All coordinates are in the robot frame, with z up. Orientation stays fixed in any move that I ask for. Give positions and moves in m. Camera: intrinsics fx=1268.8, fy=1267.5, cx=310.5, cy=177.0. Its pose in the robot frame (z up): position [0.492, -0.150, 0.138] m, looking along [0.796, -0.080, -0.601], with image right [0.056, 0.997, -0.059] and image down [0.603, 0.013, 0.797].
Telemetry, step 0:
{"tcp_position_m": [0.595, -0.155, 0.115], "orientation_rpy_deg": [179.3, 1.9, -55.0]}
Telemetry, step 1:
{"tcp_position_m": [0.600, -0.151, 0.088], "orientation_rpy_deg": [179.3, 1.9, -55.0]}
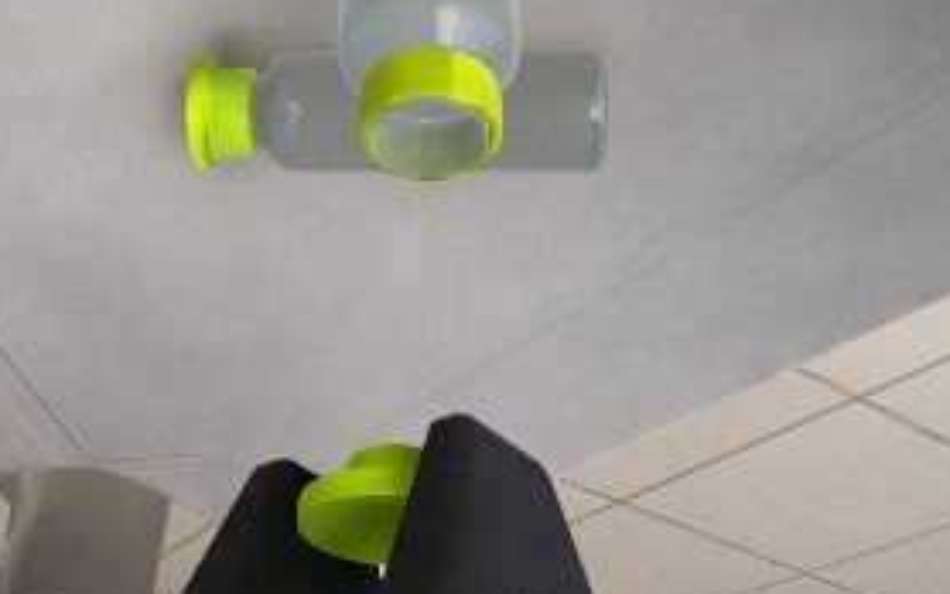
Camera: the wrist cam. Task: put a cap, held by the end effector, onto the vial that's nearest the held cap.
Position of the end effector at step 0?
[0.595, -0.155, 0.115]
